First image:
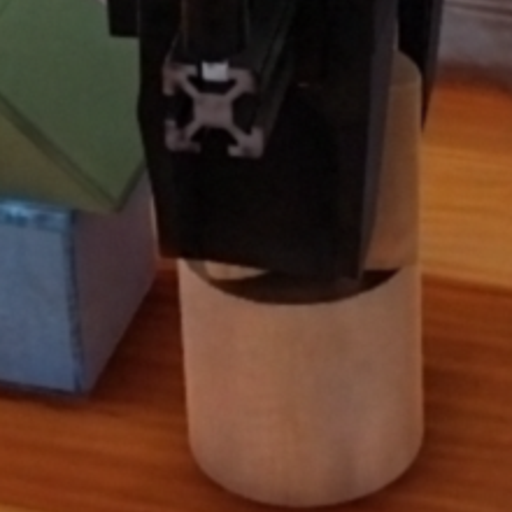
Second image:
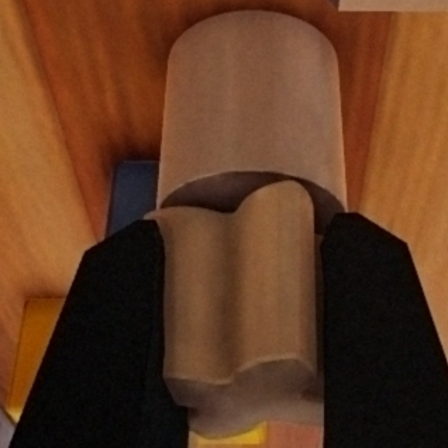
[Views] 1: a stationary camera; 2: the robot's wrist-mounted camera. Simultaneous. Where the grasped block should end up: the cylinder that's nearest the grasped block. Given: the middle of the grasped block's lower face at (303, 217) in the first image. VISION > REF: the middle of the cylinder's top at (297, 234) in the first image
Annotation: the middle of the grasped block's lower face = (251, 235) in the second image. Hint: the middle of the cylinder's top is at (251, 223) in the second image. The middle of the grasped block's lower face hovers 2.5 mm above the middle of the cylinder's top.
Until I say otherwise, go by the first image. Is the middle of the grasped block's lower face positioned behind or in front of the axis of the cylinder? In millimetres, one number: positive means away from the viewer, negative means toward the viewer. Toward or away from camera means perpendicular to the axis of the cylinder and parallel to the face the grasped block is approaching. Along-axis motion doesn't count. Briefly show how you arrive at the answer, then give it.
The first image: leading end at (303, 217), cylinder at (297, 234)
The second image: leading end at (251, 235), cylinder at (251, 223)
Let g be the gap along the axis, d the offset away from the first image's camera, and s the offset to the right in the first image
s ≈ 0.7 mm
In the first image it looks 1.9 mm out along the axis: 0.82 g + 0.57 d = 1.9
In the second image it looks 0.0 mm across the axis (right is positive): -0.95 d - 0.33 s = 0.0
Solving: g = 2.5 mm, d = -0.2 mm
So: -0.2

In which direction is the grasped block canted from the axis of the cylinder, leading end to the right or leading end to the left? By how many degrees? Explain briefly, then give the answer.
Leading end at (303, 217)
10 mm back along its center line: (302, 146)
If it were straight, that would be at (300, 147)
The difference has a component of 2.1 px to the right
At about 8.59 px/mm, that's 2.1 / 8.59 = 0.2 mm
Its rear end leans asin(0.2 / 10) = 1° that way, so its leading end points to the left
So: Left, 1°
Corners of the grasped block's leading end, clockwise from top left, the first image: (190, 168), (393, 154), (421, 269), (207, 283)
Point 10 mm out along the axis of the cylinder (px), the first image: (294, 164)
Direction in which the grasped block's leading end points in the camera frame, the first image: [0.07, 0.82, 0.57]
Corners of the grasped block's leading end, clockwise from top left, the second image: (137, 210), (298, 175), (357, 258), (212, 285)
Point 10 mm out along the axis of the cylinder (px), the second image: (250, 284)
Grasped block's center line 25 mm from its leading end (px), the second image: (246, 402)
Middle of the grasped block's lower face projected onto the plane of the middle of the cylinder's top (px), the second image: (251, 220)
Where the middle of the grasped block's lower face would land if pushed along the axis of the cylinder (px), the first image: (303, 234)
